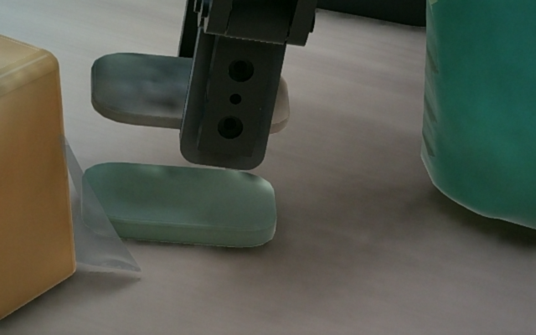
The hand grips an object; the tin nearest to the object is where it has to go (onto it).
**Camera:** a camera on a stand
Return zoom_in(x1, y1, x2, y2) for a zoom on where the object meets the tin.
zoom_in(70, 0, 380, 310)
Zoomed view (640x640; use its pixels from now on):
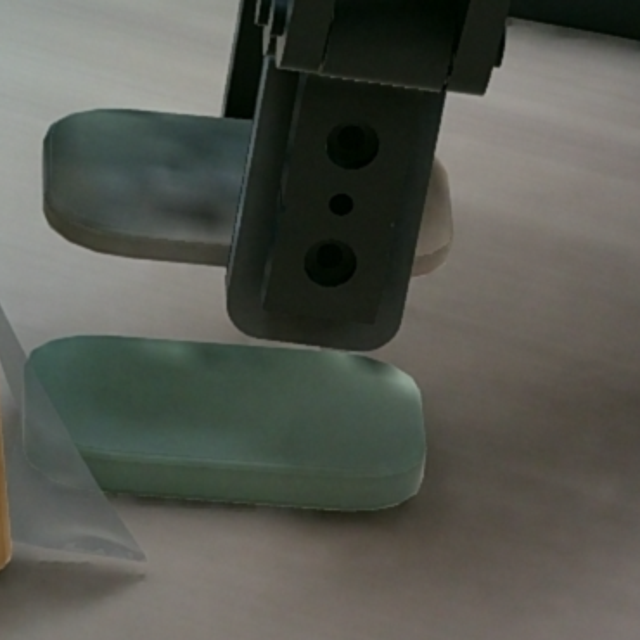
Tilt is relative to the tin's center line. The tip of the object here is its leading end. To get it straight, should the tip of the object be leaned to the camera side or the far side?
Lean it 4° to the camera side.
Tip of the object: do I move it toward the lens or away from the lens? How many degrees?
Toward the lens, 4°
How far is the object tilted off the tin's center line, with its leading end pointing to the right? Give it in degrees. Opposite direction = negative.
-1
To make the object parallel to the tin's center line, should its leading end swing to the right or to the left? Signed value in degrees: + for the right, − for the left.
+1
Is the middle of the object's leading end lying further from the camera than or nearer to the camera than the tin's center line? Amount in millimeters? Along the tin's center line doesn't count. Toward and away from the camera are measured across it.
0 mm
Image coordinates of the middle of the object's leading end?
[246, 206]
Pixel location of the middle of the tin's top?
[225, 399]
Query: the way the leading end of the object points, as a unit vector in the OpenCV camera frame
[-0.12, 0.89, 0.44]
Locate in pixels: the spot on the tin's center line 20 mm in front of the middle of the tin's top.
[239, 259]
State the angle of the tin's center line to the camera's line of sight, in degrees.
66 deg
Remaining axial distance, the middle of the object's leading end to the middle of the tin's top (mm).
28 mm
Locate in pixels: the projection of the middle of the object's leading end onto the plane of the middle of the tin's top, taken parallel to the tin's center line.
[226, 400]
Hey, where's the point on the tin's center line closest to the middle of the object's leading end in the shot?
[245, 205]
